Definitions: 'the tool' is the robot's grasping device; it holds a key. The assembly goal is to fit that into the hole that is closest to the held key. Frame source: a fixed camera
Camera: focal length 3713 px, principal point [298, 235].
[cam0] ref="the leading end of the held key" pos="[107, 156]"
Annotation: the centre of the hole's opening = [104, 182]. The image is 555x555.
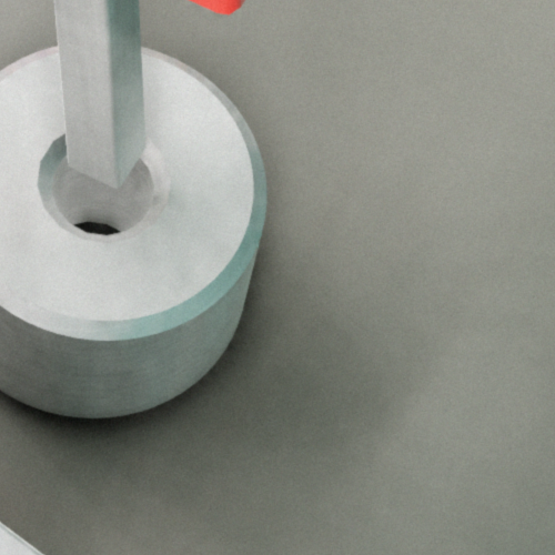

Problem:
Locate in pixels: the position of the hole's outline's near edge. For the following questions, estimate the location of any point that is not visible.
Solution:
[95, 238]
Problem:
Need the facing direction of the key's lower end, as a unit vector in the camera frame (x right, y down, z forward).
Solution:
[-0.01, 0.49, 0.87]
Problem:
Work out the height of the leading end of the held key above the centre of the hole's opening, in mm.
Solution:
4.6
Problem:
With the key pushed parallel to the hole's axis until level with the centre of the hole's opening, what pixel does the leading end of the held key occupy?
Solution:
[104, 171]
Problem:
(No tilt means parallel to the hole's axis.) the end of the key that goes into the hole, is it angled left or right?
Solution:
right
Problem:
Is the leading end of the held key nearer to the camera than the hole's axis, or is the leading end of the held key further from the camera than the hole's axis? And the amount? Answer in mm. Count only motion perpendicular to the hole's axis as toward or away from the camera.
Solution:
1.6 mm further
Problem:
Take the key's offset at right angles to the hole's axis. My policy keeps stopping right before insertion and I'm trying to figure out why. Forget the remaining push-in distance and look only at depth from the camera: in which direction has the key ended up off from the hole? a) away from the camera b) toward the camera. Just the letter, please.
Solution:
a
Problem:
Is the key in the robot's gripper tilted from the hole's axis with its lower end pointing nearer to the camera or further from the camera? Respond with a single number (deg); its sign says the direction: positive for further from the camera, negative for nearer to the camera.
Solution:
-4.5
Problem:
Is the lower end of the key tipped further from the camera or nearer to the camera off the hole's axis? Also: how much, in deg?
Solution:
4.5 degrees nearer
